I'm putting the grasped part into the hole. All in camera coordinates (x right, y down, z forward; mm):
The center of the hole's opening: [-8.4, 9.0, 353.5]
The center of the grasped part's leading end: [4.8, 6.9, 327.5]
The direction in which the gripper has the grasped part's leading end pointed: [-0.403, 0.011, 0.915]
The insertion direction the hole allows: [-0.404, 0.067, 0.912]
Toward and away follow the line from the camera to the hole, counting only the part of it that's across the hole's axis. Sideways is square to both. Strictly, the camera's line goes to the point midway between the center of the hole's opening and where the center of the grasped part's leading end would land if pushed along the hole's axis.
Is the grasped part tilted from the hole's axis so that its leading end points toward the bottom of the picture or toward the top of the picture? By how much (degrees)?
Up, 3 degrees
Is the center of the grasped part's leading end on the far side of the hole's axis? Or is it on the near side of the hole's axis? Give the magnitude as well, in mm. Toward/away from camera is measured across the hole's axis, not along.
Far side, 2 mm
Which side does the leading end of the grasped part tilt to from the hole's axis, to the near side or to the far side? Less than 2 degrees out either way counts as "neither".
neither
